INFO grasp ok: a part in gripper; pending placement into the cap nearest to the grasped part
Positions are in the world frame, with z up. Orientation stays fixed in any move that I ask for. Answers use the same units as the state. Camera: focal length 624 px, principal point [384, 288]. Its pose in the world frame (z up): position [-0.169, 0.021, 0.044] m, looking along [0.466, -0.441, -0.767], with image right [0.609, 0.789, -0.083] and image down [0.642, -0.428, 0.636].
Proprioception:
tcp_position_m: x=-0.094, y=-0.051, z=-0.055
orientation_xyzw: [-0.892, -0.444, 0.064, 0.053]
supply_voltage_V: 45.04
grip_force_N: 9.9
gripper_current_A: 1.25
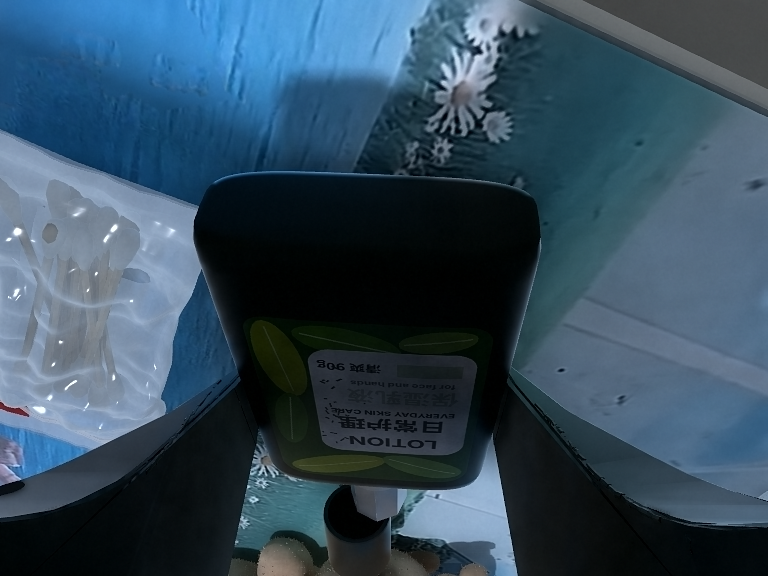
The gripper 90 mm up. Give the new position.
x=-0.094, y=-0.051, z=0.035
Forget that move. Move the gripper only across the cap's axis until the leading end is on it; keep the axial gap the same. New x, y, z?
x=-0.098, y=-0.057, z=-0.054
